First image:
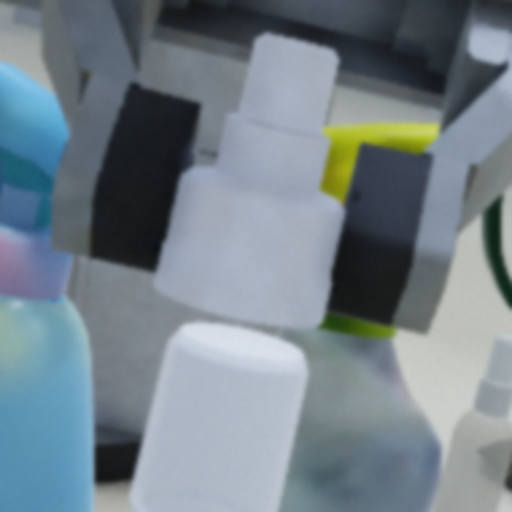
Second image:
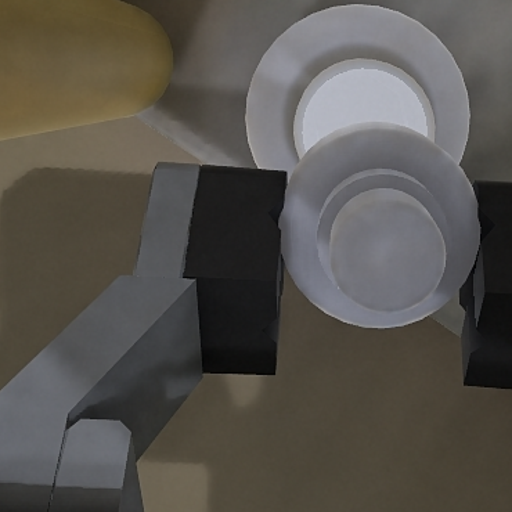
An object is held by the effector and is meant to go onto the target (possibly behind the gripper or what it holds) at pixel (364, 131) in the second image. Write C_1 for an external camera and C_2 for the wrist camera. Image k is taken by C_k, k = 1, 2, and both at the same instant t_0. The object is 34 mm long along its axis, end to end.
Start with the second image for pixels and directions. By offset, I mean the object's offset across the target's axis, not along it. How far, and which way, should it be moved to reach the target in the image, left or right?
1.1 mm left
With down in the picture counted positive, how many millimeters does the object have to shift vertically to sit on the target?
-9.6 mm
